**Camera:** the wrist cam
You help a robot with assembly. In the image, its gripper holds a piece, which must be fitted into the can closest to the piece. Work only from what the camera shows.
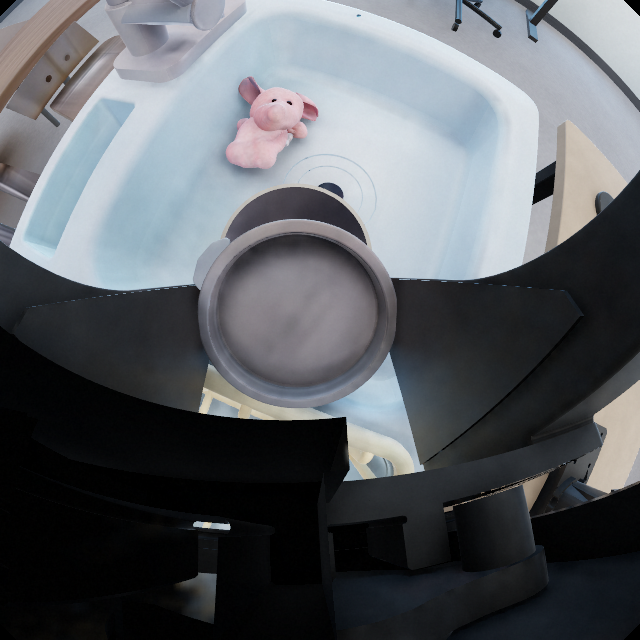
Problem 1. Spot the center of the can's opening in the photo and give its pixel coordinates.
[295, 253]
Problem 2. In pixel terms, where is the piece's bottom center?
[297, 316]
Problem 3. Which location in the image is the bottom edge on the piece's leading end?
[297, 387]
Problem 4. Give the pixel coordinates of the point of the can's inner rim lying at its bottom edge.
[294, 328]
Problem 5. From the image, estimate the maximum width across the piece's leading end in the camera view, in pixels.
164 px
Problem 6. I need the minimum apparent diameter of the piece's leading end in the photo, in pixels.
154 px
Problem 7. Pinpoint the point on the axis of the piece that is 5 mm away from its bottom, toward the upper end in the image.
[297, 321]
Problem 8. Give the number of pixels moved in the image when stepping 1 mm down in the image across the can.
2.4
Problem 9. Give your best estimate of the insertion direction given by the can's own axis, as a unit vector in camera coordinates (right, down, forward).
[-0.09, 0.03, 1.00]
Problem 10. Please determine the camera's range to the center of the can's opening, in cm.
12.1 cm
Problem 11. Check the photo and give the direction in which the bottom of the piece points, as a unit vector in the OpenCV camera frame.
[-0.08, -0.34, 0.94]
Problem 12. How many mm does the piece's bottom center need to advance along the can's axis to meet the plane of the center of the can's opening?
Hard to tell when looking along the axis: roughly 4 to 17 mm. A side view would help.
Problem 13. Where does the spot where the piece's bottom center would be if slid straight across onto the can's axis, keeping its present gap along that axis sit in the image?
[295, 245]
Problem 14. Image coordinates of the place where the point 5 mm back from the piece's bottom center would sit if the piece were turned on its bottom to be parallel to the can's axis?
[297, 315]
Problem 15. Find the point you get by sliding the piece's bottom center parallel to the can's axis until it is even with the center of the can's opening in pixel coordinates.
[297, 317]
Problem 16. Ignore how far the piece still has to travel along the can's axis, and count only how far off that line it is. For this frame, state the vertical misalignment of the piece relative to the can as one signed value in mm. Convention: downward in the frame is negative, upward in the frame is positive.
-25.2 mm
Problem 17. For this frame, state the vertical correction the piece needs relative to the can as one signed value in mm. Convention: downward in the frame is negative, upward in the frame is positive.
+25.2 mm
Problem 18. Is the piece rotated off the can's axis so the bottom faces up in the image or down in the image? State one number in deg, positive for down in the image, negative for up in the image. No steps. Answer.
-22
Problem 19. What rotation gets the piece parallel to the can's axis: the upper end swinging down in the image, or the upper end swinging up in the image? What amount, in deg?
up, 22 degrees
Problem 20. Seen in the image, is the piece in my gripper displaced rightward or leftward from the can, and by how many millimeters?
Rightward, 1.0 mm
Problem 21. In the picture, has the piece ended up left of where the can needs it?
No
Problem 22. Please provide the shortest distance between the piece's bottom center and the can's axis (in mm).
25.2 mm
